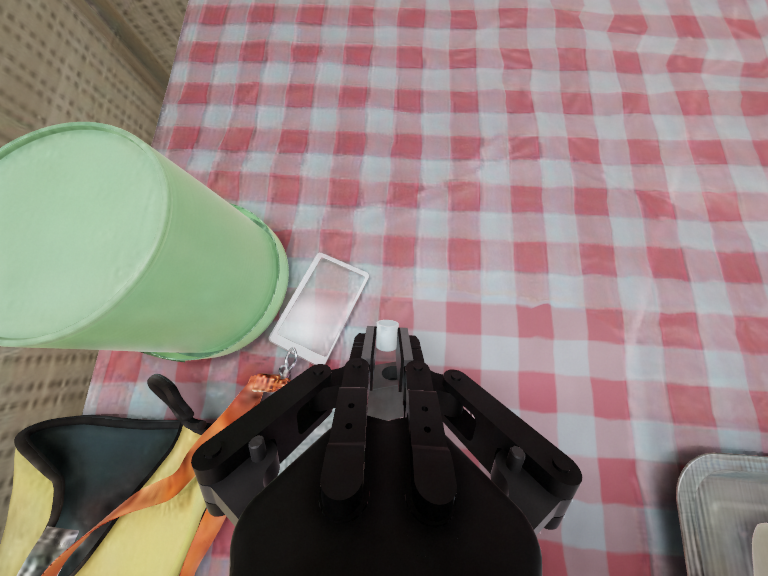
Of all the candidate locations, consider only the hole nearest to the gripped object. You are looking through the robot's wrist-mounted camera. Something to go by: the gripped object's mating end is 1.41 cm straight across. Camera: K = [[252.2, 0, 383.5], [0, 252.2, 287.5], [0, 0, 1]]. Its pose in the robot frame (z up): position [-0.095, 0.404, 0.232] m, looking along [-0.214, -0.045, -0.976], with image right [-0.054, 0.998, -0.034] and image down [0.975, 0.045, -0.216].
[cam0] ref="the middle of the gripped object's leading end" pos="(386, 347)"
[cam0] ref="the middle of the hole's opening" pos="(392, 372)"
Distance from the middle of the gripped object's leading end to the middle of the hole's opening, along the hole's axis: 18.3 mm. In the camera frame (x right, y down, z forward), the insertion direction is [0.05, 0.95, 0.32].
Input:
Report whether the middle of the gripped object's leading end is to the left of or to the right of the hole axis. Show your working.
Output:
Leading end at (386, 347), hole at (392, 372)
Gap along the axis ≈ 18.3 mm
Pushed straight in, it lands at (387, 370)
Its miss has a component of 5.2 px to the left
Scale that way ≈ 1.44 px/mm
Offset = 5.2 / 1.44 = 3.6 mm
=> left
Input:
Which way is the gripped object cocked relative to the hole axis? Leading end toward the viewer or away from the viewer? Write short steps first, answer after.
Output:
If it were straight, the gripped object would be seen about 58° from end-on
It's seen about 66° from end-on
Its rear end leans 66 - 58 = 8° away from the viewer, so its leading end points toward the viewer
=> toward
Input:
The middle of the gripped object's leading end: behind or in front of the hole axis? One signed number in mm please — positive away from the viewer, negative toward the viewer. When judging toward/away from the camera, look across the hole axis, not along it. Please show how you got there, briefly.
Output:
Leading end at (386, 347), hole at (392, 372)
Gap along the axis ≈ 18.3 mm
Pushed straight in, it lands at (387, 370)
Its miss has a component of 2.5 px away from the viewer
Scale that way ≈ 0.91 px/mm
Offset = 2.5 / 0.91 = 2.7 mm
=> 2.7
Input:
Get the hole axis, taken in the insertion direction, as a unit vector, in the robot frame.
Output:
[0.85, 0.07, -0.51]
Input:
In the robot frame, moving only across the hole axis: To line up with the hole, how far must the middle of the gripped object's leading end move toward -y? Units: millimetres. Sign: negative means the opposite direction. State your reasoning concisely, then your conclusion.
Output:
Move to the right ≈ 3.6 mm, along [-0.10, 1.00, -0.02]
Move away from the viewer ≈ -2.8 mm, along [-0.51, -0.06, -0.86]
y: 3.6 × 1.0 + -2.8 × -0.06 = 3.8 mm
=> -3.8
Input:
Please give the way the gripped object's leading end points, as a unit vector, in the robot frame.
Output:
[0.92, -0.01, -0.39]
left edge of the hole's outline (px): (381, 373)
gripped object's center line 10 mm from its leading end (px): (387, 333)
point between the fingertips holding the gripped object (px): (386, 344)
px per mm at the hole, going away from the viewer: 0.9
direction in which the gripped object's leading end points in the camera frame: [-0.05, 0.98, 0.19]
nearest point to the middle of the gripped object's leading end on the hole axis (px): (391, 349)
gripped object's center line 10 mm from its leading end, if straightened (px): (385, 334)
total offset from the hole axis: 4.6 mm
